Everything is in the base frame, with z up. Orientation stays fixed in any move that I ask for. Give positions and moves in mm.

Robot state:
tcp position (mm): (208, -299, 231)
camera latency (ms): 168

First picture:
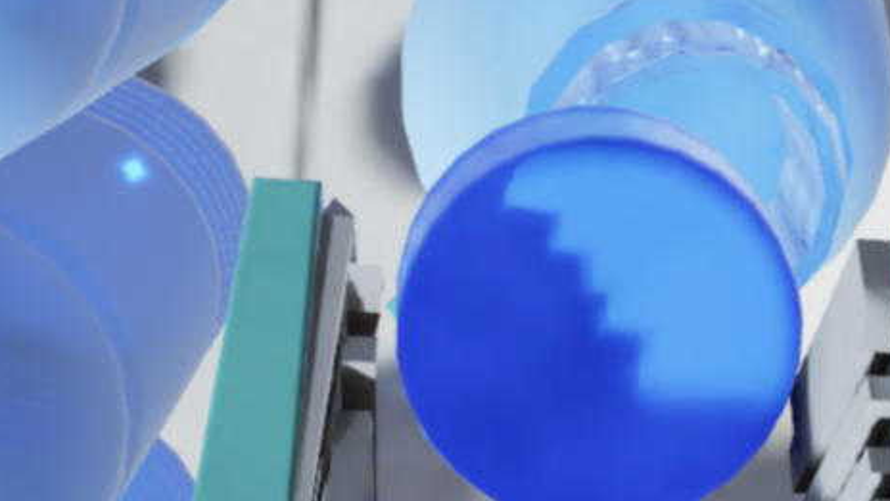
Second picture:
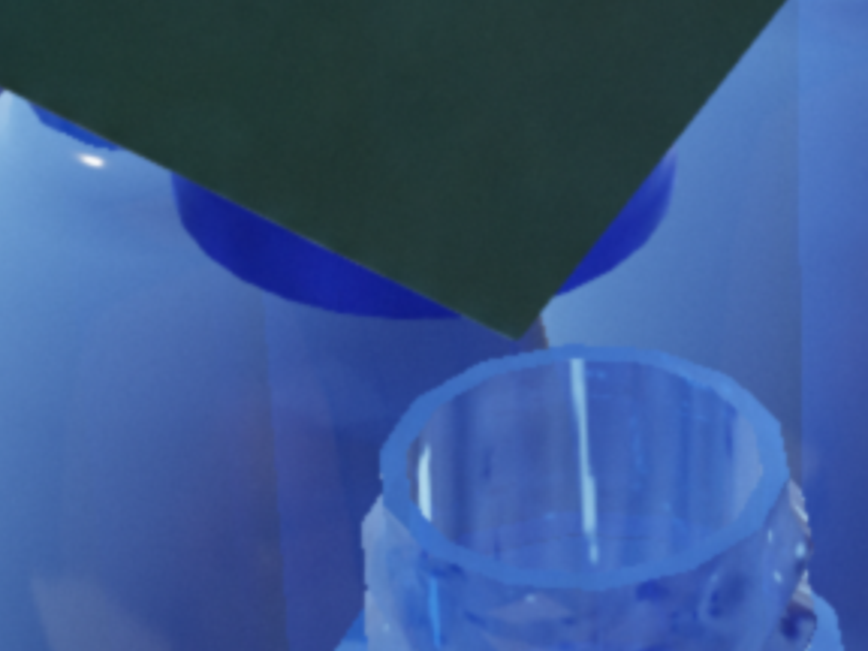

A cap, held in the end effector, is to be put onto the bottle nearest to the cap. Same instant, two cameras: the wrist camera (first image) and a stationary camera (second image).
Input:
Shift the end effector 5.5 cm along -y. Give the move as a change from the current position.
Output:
(0, -55, 0)
